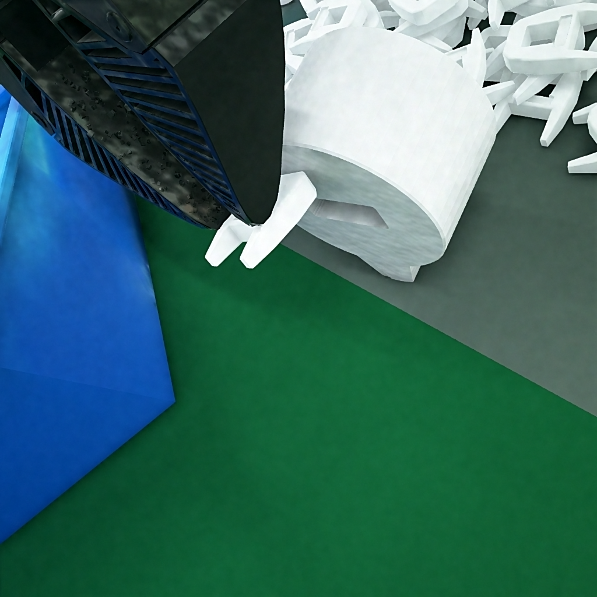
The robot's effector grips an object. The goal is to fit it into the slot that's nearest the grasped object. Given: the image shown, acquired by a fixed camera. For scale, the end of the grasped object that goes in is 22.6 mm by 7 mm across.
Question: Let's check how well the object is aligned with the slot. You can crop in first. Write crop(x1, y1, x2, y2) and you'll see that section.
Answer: crop(110, 70, 420, 380)
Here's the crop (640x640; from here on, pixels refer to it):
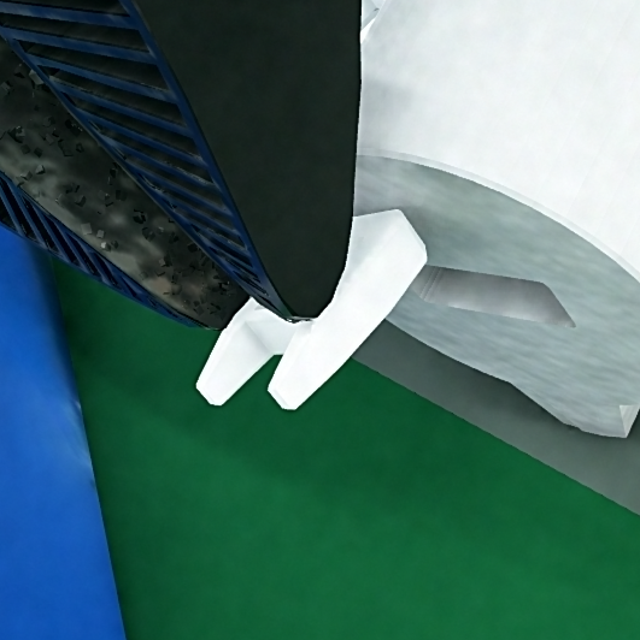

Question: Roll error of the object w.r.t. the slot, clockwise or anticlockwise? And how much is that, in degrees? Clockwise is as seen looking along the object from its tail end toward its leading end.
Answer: 18° anticlockwise

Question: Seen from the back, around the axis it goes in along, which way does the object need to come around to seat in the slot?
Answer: Clockwise

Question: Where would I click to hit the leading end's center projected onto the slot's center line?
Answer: (476, 301)

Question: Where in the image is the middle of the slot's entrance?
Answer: (480, 293)

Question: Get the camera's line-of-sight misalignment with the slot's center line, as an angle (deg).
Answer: 68

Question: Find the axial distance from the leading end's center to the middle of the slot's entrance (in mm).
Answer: 1

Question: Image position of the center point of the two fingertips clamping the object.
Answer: (307, 302)

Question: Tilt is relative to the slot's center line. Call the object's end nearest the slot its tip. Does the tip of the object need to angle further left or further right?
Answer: Further left

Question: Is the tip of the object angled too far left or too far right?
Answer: Too far right

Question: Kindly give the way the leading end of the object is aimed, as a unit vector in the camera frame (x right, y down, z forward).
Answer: [0.62, -0.70, 0.36]

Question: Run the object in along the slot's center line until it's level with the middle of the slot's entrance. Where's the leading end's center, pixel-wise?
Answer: (393, 223)

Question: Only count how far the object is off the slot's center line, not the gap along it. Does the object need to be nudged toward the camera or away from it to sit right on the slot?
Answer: Away from it

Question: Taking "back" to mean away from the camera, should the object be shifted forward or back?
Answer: back

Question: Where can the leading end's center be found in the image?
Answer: (388, 232)

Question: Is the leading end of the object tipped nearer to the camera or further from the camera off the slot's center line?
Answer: further

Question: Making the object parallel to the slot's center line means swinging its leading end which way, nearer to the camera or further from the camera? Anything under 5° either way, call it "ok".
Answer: nearer

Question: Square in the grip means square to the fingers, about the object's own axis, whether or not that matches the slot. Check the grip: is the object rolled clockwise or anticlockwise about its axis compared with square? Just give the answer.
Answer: clockwise
